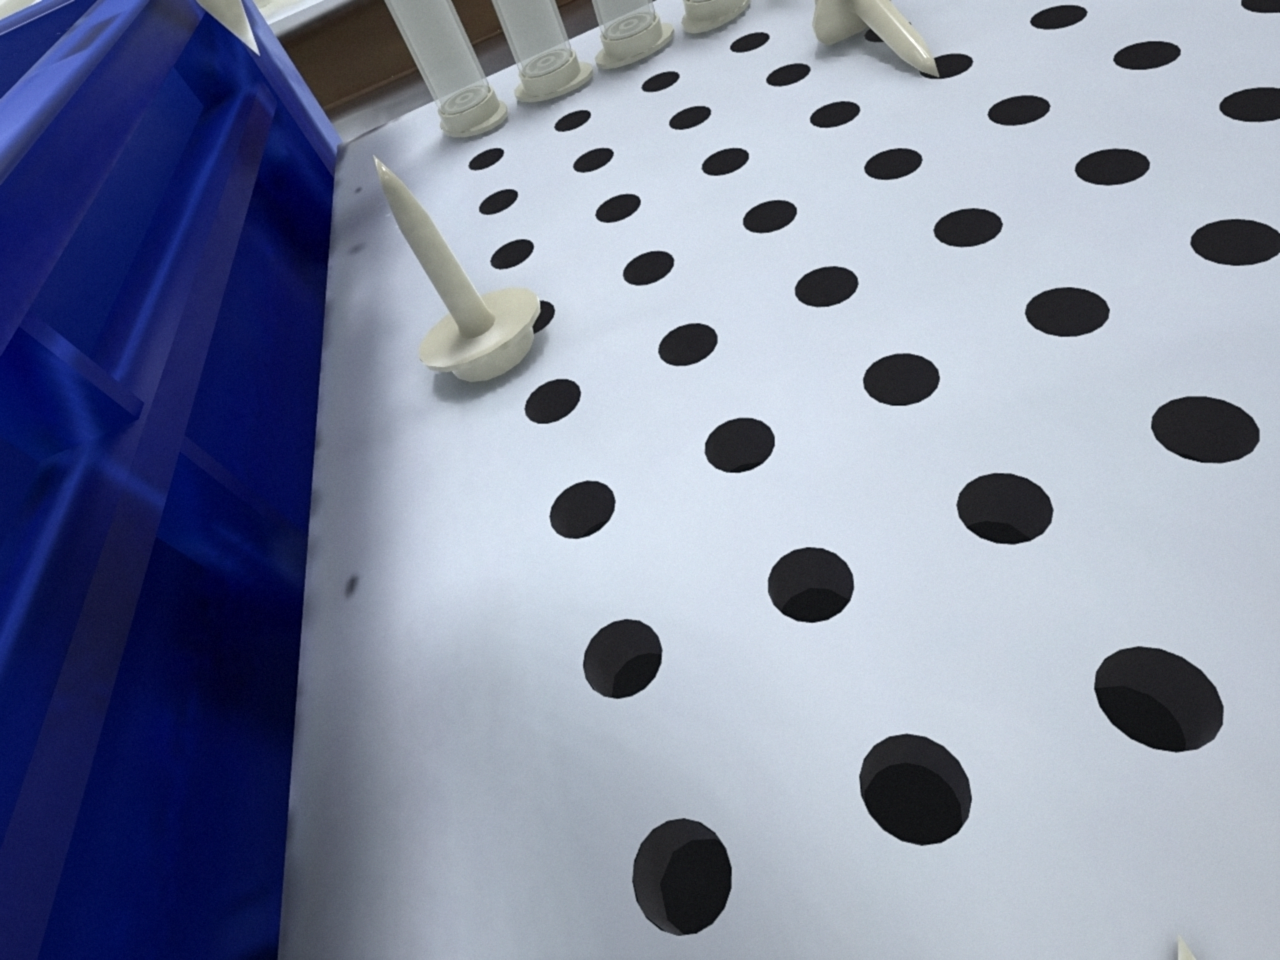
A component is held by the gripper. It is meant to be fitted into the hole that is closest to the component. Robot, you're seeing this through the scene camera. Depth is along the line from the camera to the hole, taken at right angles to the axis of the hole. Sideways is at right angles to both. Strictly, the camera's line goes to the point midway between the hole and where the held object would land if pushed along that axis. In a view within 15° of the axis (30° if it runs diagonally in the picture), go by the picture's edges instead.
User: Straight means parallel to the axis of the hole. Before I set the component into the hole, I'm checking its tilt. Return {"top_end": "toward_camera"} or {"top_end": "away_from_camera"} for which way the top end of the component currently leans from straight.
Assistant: {"top_end": "toward_camera"}
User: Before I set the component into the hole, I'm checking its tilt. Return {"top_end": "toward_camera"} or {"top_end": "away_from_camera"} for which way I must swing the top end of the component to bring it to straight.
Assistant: {"top_end": "away_from_camera"}
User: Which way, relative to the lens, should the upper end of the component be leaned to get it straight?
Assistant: Away from the lens
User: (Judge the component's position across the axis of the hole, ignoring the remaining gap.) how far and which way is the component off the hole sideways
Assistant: 3 mm left
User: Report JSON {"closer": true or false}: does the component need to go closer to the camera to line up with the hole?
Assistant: {"closer": true}
